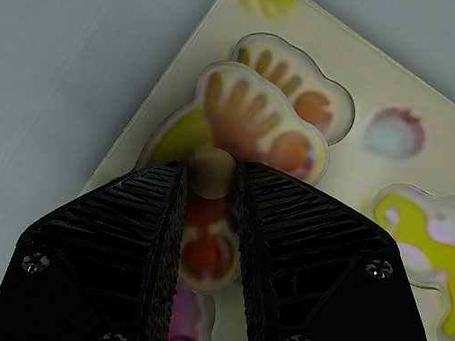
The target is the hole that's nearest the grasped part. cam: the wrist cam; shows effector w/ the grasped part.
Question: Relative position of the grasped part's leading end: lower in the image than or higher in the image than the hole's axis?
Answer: Lower
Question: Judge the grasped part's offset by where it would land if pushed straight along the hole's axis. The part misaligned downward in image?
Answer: Yes
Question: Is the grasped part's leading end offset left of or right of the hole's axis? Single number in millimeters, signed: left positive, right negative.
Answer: 10.4
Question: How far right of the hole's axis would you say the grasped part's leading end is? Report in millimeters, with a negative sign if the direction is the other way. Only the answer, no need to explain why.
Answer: -10.4
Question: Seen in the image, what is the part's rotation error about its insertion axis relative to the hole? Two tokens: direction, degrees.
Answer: clockwise 3
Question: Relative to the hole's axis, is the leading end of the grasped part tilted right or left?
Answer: Left
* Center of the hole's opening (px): x=255, y=137
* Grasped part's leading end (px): x=216, y=178
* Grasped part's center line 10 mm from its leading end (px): x=216, y=181
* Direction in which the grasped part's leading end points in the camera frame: [-0.03, -0.08, 1.00]
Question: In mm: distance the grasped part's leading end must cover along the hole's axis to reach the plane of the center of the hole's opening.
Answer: Can't tell exactly from nearly end-on: about 18 to 39 mm. A side view would settle it.
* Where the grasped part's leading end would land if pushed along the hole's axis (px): x=222, y=173
